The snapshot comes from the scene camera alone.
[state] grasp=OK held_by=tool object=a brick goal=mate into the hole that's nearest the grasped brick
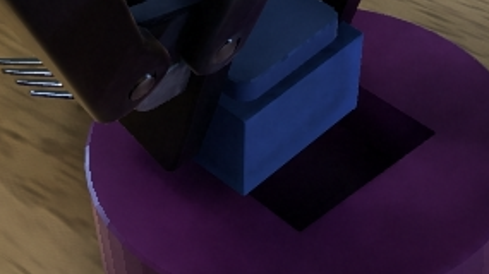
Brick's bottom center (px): (239, 107)
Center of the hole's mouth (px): (301, 133)
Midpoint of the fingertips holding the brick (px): (218, 85)
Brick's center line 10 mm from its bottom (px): (240, 70)
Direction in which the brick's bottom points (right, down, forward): [0.02, 0.78, 0.63]
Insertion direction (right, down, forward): [0.09, 0.82, 0.57]
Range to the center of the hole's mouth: 24.3 cm
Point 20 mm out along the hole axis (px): (297, 53)
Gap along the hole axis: 4.4 mm
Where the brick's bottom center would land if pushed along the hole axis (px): (241, 124)
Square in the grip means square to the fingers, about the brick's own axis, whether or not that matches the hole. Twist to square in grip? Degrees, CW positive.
+2°
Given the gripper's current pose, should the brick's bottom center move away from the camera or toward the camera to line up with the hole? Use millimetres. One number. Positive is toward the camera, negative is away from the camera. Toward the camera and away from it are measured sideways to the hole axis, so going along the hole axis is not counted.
3.7
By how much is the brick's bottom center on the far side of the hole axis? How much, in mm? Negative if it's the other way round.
3.7
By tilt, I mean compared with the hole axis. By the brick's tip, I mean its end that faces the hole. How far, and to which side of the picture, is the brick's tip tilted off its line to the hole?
4° to the left
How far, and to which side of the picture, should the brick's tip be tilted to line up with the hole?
4° to the right
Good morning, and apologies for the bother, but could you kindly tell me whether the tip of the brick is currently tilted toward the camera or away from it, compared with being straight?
Away
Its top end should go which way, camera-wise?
Away from the camera.
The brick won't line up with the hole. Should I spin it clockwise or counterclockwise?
Spin it 5° clockwise.
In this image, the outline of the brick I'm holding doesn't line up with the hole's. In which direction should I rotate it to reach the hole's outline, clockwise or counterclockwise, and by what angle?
Clockwise, 5°.
